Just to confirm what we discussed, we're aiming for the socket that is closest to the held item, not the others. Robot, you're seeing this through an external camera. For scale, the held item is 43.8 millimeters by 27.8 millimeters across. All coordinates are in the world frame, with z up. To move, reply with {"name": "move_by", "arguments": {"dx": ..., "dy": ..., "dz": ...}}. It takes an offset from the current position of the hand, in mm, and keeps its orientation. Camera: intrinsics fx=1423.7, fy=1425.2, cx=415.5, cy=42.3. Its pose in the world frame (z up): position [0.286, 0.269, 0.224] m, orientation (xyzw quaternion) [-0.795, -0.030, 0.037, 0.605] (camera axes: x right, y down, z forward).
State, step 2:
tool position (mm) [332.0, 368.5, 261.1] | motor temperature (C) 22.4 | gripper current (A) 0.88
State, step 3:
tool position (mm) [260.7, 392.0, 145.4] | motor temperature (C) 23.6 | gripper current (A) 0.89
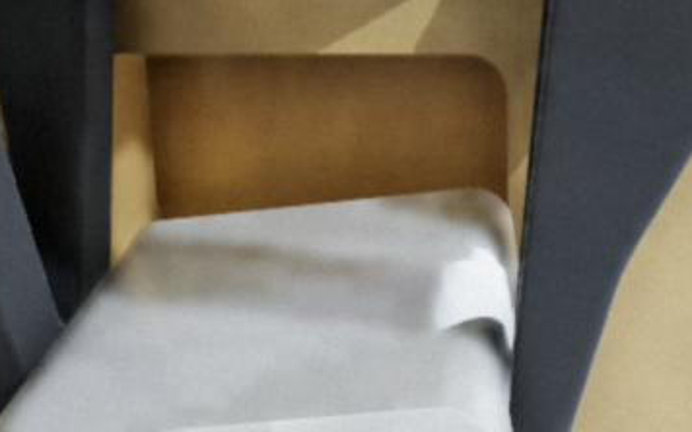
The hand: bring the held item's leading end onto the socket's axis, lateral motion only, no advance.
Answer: {"name": "move_by", "arguments": {"dx": -3.6, "dy": 0.0, "dz": 15.0}}
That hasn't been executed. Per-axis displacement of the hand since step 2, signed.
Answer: [-71.3, 23.5, -115.7]
